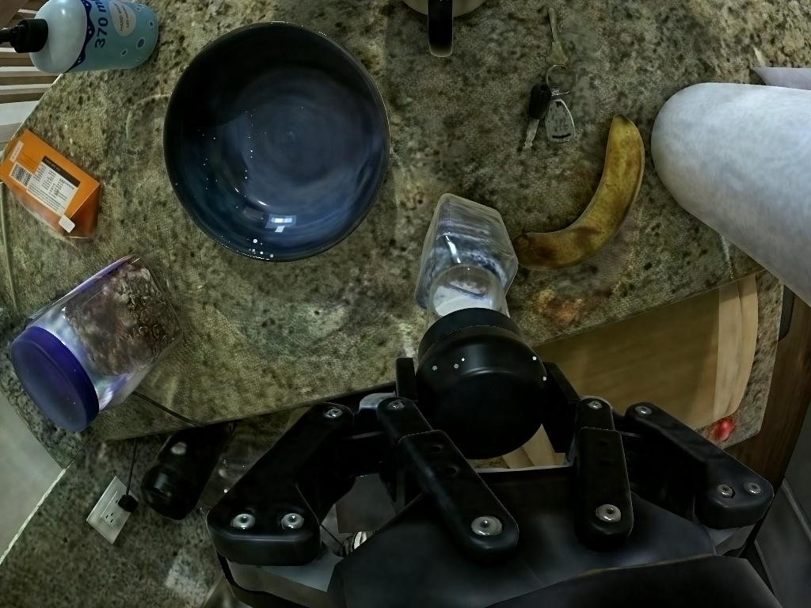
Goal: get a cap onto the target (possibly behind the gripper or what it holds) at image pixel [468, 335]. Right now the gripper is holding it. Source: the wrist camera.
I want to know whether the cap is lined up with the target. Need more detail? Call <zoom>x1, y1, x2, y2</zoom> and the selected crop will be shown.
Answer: <zoom>320, 210, 600, 490</zoom>
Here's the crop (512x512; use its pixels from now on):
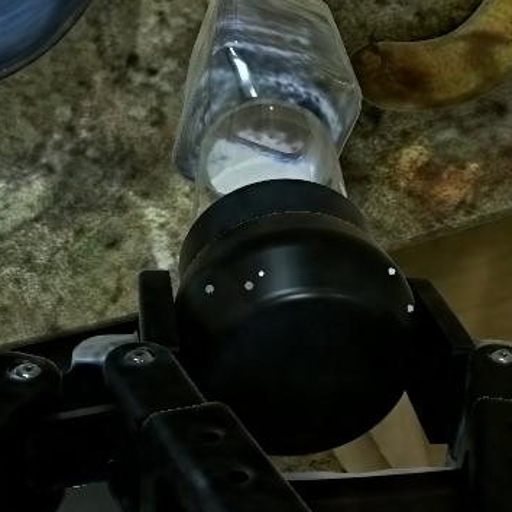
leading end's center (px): (277, 266)
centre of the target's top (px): (271, 230)
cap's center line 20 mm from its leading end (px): (289, 317)
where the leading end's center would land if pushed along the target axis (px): (274, 208)
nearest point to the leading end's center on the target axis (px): (274, 289)
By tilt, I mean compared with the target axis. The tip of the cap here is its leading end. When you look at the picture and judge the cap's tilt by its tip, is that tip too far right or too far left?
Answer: The tip is too far left.
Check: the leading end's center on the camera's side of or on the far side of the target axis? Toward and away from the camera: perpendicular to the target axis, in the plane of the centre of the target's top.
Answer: camera's side
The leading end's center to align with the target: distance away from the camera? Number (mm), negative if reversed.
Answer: 7.0
